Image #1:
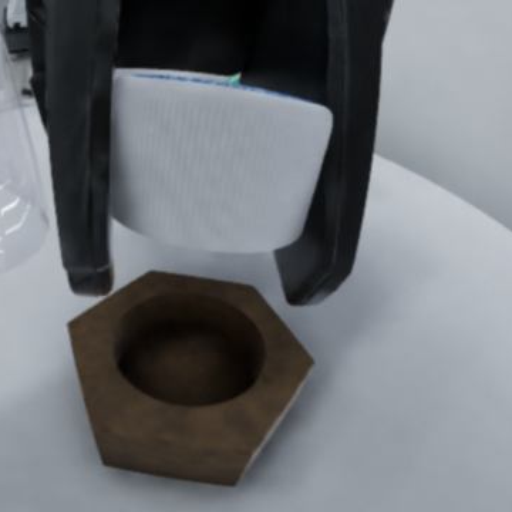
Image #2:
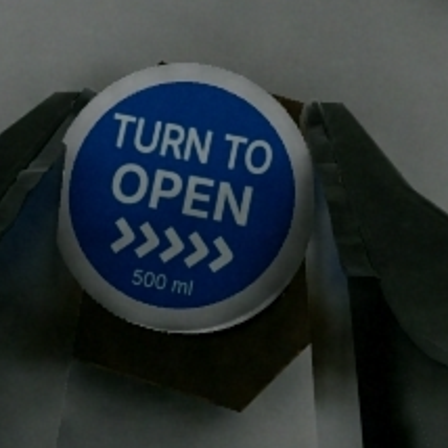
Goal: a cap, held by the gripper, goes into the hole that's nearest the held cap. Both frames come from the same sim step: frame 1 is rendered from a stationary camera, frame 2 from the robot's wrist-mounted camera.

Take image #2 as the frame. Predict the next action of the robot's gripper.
It's lined up and straight, so slide it straight in.
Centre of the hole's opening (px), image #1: [189, 341]
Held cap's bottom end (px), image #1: [205, 203]
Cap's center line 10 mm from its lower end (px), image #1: [215, 140]
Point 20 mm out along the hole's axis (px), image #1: [200, 256]
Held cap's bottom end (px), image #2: [192, 209]
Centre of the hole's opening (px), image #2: [199, 229]
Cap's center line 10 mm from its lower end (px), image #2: [186, 200]
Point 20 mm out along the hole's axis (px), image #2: [194, 214]
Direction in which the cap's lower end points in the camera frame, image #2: [0.02, 0.25, 0.97]
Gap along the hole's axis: 2.94 cm
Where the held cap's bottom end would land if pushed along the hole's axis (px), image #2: [199, 232]
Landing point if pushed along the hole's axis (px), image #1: [189, 339]
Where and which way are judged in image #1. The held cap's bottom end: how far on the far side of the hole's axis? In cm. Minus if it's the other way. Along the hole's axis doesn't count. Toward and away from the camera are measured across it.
0.04
